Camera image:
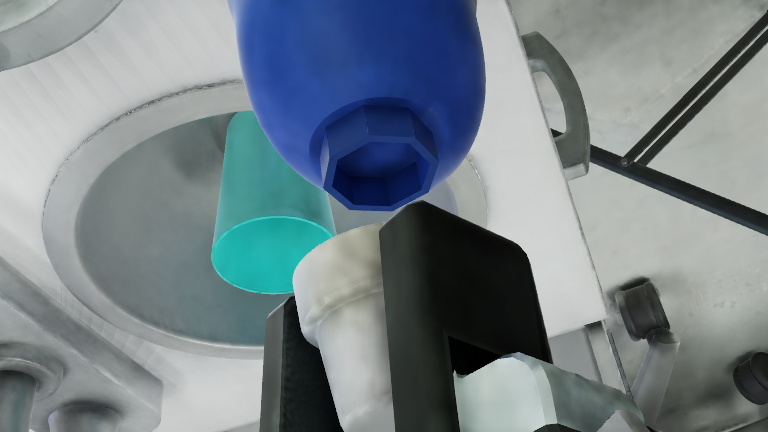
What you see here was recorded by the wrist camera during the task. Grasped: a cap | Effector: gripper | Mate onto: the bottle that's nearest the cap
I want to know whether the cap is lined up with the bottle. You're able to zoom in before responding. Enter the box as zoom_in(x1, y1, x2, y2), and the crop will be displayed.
zoom_in(190, 10, 530, 350)
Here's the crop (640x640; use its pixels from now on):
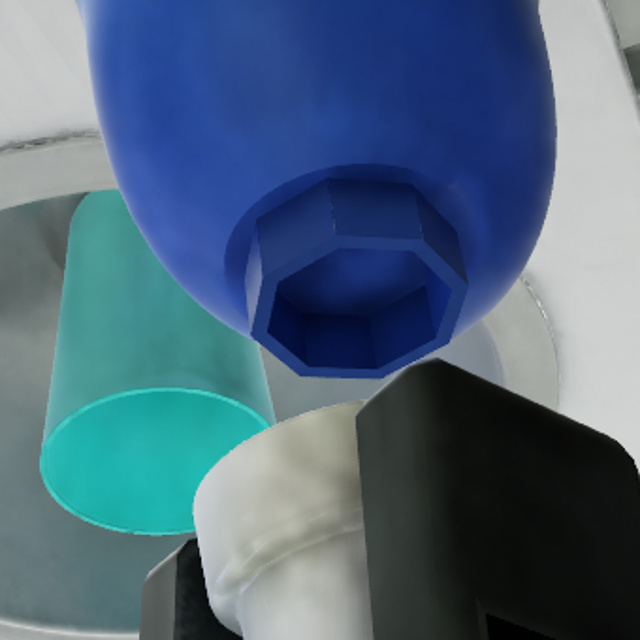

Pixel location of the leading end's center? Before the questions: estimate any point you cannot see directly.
(349, 478)

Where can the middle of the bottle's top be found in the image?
(359, 311)

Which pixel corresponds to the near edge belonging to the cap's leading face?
(339, 399)

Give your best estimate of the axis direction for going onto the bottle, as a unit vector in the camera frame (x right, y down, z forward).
[-0.11, -0.76, 0.64]

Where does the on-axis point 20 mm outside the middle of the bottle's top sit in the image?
(386, 494)

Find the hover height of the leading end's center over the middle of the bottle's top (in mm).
21

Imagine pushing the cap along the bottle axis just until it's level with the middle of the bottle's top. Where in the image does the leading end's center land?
(323, 282)

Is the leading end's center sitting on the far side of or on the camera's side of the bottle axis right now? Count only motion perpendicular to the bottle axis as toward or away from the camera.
camera's side

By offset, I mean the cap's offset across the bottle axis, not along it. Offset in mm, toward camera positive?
4 mm

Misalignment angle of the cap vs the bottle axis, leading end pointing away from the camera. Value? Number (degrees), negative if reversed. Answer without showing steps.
-10

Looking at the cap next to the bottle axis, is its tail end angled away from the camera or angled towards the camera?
away
